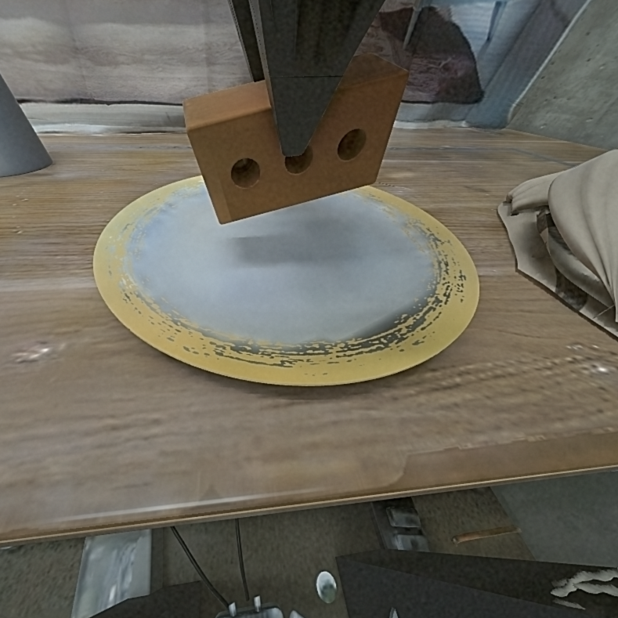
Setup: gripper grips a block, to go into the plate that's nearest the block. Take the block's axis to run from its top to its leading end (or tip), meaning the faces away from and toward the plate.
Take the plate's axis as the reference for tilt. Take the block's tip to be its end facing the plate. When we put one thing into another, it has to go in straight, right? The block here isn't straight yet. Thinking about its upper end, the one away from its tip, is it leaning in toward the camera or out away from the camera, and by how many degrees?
In toward the camera, 15 degrees.

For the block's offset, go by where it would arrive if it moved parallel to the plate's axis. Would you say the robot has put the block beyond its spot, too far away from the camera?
No

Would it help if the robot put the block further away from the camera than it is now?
Yes

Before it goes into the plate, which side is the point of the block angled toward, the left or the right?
It's angled toward the right.

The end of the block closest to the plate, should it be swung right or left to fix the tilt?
It should be swung left.

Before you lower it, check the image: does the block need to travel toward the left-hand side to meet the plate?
Yes

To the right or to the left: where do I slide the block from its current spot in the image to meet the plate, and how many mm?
To the left, 3.8 mm
